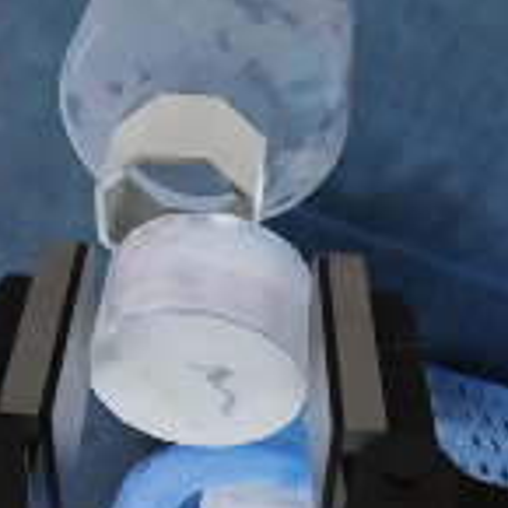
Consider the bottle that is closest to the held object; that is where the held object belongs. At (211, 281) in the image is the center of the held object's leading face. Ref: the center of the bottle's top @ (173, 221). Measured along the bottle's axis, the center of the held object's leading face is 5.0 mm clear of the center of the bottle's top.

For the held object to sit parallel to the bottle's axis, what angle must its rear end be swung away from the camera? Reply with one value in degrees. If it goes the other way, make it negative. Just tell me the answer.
-6

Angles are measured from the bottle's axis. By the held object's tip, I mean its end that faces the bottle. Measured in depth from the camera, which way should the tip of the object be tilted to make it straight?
Away from the camera
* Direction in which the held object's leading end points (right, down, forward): [0.07, -0.64, 0.77]
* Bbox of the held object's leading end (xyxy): [111, 207, 314, 347]

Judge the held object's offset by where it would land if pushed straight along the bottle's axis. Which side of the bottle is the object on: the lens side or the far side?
the far side

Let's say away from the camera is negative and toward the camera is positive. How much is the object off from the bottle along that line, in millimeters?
-6.6 mm
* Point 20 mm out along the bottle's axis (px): (153, 304)
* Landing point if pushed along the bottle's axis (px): (215, 262)

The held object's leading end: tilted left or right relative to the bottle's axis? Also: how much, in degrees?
Left, 1 degree

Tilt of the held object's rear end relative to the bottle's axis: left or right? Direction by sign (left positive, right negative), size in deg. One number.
-1
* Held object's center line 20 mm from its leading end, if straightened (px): (196, 370)
